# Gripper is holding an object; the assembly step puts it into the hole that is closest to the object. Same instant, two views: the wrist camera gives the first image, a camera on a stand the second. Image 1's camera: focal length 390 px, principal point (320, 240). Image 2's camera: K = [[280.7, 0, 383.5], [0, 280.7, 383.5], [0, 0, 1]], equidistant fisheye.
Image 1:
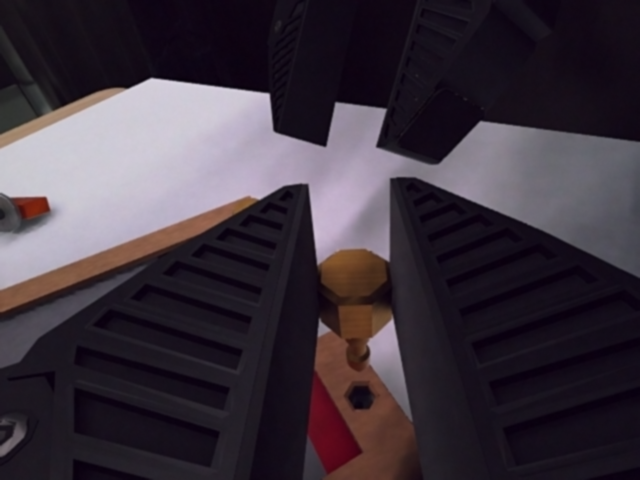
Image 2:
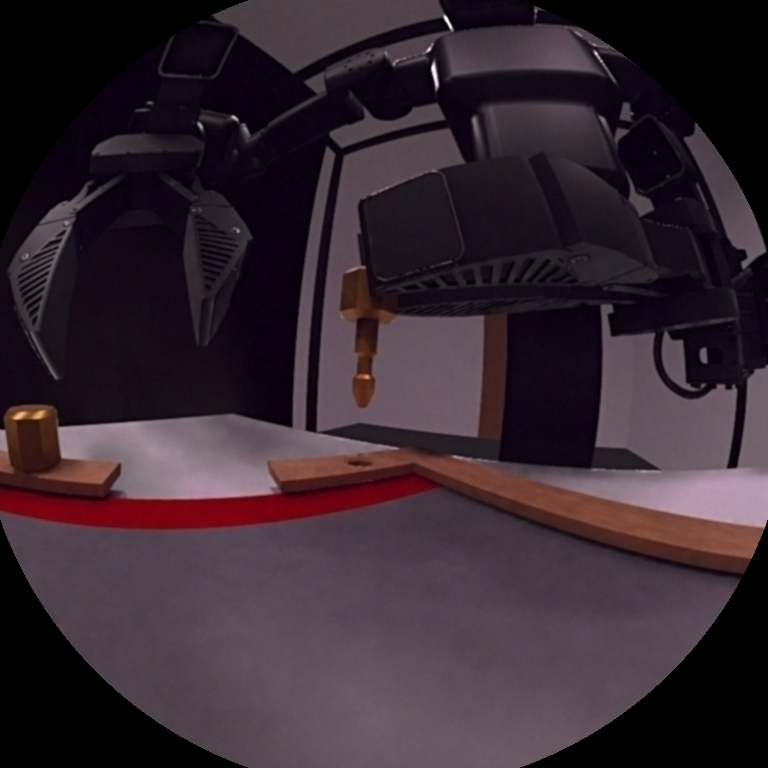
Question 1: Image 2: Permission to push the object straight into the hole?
Yes. It's lined up and straight, so guide it straight in.
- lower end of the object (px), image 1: (359, 367)
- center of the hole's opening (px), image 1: (361, 395)
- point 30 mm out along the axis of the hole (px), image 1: (355, 334)
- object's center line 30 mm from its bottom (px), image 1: (354, 292)
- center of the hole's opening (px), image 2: (360, 461)
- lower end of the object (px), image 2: (362, 407)
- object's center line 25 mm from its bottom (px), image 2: (368, 314)
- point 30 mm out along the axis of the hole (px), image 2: (365, 350)
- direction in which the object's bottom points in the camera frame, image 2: [-0.06, 1.00, 0.00]
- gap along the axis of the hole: 15 mm
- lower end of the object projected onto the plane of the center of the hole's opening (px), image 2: (359, 461)
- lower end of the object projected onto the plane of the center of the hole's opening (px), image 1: (361, 395)
